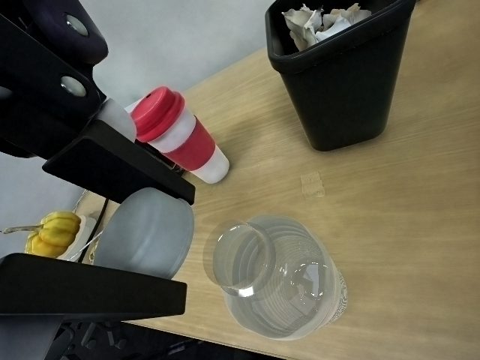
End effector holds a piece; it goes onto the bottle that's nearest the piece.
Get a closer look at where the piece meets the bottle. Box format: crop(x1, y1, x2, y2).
crop(60, 130, 290, 360)
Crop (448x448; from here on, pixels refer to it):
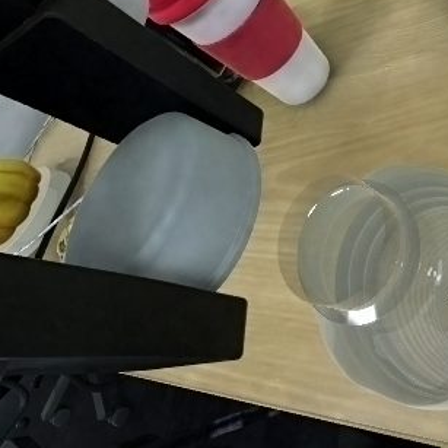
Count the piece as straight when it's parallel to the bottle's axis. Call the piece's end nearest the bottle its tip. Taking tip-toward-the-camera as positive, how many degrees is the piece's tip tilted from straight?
4 degrees
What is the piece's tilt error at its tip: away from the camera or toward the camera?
The tip is off by 4° toward the camera.
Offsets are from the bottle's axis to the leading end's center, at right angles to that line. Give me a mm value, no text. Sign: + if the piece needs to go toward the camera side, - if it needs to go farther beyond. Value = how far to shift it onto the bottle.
9.8
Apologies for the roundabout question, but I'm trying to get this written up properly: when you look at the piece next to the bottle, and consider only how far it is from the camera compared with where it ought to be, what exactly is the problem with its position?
It's too far from the camera
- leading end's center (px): [195, 215]
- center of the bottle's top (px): [345, 242]
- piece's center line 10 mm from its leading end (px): [138, 197]
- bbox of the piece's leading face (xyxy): [135, 134, 262, 319]
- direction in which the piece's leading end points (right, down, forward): [0.53, 0.49, 0.69]
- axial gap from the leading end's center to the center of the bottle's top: 31.0 mm
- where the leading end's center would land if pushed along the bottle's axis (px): [303, 251]
